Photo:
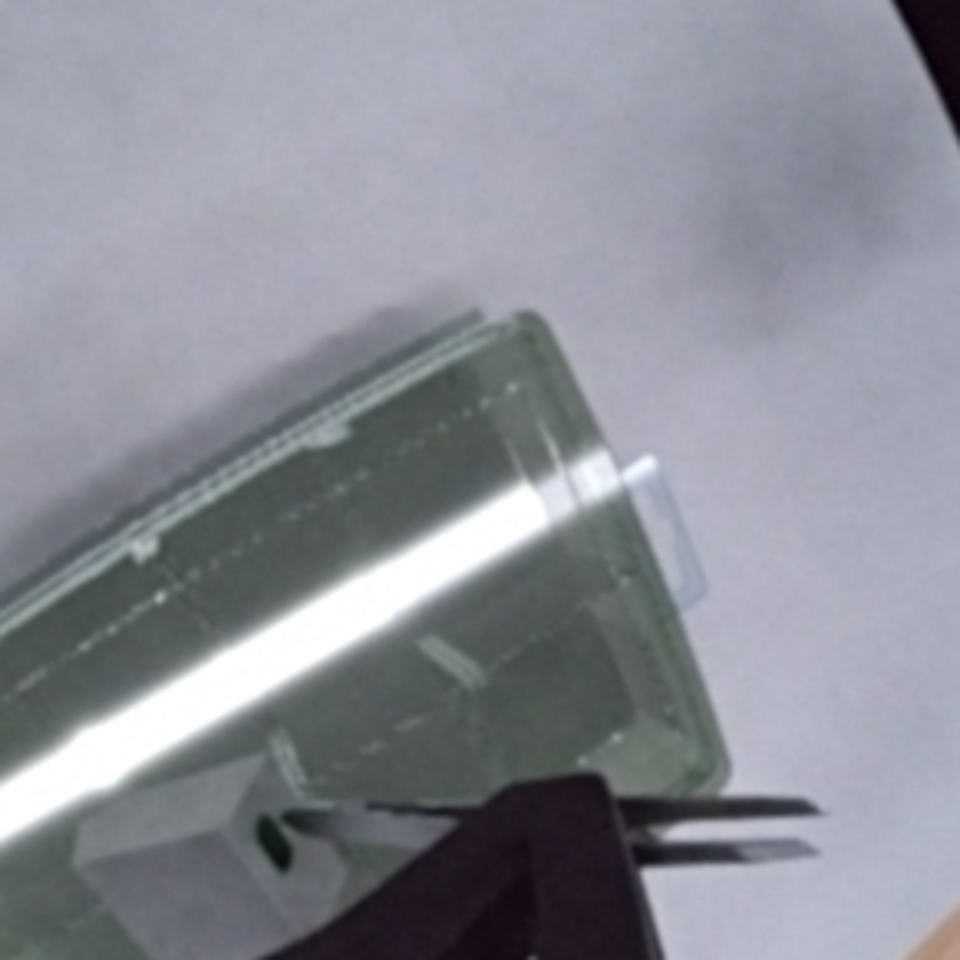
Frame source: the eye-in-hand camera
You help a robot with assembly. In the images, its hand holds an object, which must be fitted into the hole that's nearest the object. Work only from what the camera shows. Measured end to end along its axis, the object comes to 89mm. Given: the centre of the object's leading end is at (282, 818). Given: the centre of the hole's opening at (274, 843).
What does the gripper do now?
Swing the object's rear end 12° toward the top of the picture and 17° to the far side, pivoting on its leading end. Move the object 3.9 mm toward the bottom of the picture. Then push it straight in.
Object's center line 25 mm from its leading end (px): (389, 824)
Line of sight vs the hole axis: 55°
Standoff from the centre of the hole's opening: 3.1 mm
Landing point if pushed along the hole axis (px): (268, 822)
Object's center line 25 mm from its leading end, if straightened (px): (409, 784)
